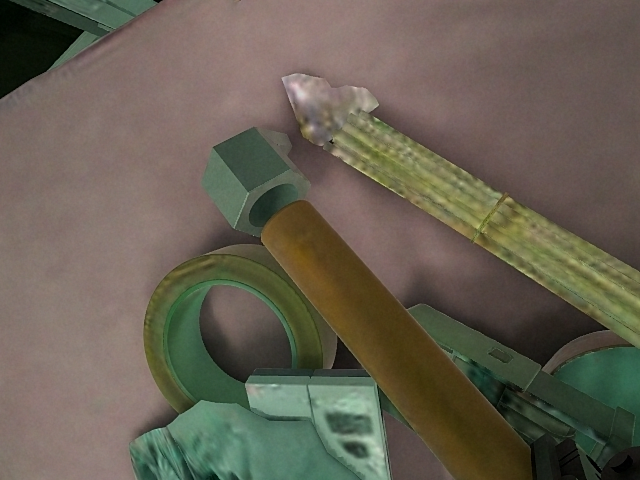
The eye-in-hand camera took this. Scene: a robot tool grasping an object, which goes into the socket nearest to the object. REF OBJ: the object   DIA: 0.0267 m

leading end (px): (284, 220)
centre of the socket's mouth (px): (274, 206)
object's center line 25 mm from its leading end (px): (321, 263)
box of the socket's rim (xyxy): [248, 183, 298, 227]
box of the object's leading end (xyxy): [259, 197, 309, 242]
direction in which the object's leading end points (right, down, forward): [-0.62, -0.71, 0.32]
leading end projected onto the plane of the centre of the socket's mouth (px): (264, 195)

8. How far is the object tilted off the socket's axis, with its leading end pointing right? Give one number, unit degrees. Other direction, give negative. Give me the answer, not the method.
-1

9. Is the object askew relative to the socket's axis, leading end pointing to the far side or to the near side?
near side

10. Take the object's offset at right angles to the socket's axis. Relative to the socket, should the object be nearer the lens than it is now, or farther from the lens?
Farther
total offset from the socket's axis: 12 mm
